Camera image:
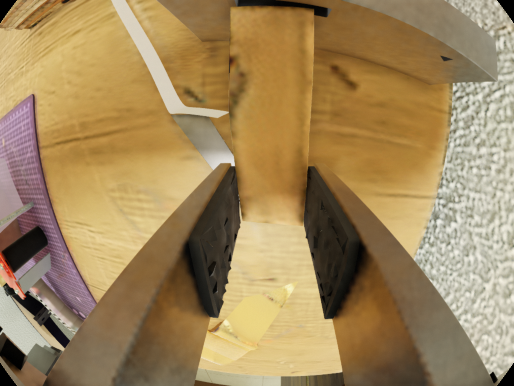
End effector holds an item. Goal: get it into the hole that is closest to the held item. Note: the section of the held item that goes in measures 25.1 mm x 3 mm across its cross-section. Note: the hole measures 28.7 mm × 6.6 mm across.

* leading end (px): (272, 6)
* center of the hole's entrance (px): (282, 5)
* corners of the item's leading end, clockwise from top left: (230, 6), (314, 7), (312, 10), (231, 9)
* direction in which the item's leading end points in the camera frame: [-0.01, -0.89, -0.47]
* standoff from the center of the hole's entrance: 1.0 mm
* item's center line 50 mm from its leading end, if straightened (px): (256, 163)
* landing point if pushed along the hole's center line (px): (272, 4)
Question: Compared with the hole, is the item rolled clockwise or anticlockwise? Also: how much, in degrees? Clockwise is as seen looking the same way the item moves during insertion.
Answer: clockwise, 1°
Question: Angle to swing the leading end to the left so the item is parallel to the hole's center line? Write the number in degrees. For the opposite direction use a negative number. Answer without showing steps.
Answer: -6
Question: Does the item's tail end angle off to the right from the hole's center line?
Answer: yes
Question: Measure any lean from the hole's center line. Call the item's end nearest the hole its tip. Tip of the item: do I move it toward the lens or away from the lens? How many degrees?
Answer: Away from the lens, 7°
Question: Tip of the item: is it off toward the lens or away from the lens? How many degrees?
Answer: Toward the lens, 7°
